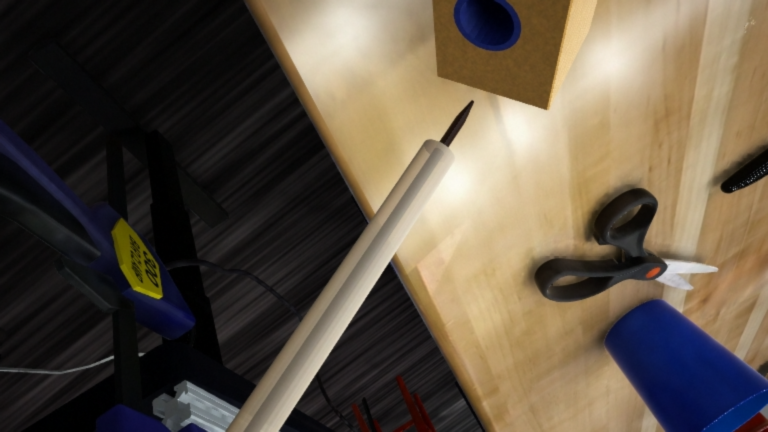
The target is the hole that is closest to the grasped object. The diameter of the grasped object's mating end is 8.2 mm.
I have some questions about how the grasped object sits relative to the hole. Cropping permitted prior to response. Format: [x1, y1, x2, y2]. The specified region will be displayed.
[370, 0, 620, 250]
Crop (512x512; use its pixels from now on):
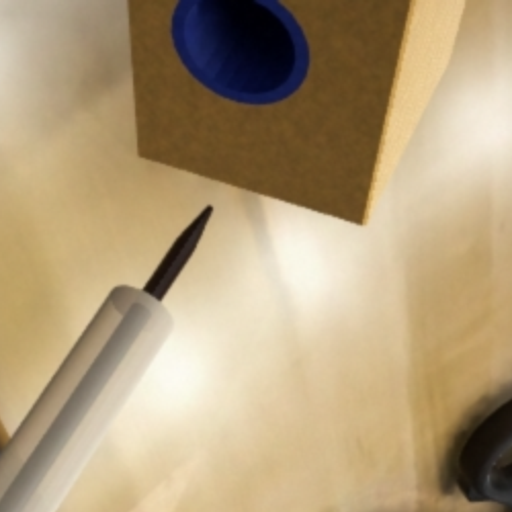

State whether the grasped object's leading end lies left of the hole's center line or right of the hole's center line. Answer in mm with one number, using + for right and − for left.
6.8

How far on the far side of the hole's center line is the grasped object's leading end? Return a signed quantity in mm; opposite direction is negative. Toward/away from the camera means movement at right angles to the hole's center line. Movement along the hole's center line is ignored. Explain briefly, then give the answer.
Leading end at (210,207), hole at (238,46)
Gap along the axis ≈ 14.5 mm
Pushed straight in, it lands at (260,121)
Its miss has a component of 53.4 px away from the camera
Scale that way ≈ 6.21 px/mm
Offset = 53.4 / 6.21 = 8.6 mm
=> 8.6

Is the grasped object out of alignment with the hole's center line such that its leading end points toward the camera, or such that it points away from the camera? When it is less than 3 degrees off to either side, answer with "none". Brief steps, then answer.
If it were straight, the grasped object would be seen about 54° from end-on
It's seen about 56° from end-on
Its back end leans 56 - 54 = 2° away from the camera, so its leading end points toward the camera
=> none

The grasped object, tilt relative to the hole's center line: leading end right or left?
right

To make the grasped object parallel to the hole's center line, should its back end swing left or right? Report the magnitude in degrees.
right, 3 degrees
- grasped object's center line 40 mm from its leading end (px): (26,481)
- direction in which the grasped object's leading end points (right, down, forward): [0.53, -0.78, 0.31]
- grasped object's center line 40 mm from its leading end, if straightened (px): (46,488)
